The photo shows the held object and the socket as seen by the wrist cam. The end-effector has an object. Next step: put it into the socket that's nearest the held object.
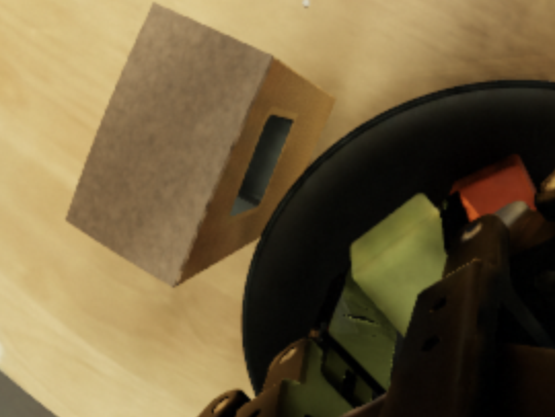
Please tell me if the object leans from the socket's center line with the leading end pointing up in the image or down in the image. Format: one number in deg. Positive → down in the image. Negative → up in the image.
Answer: -24
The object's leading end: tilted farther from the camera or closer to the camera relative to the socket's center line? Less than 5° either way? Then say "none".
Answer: closer
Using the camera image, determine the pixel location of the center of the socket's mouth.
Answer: x=263, y=165
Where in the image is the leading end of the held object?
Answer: x=387, y=230
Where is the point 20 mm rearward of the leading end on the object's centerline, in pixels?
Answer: x=432, y=281
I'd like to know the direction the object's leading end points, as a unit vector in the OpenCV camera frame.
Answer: [-0.64, -0.77, -0.08]
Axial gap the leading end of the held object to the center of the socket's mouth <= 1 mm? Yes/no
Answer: no
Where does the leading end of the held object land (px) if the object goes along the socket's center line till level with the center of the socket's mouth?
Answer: x=261, y=170
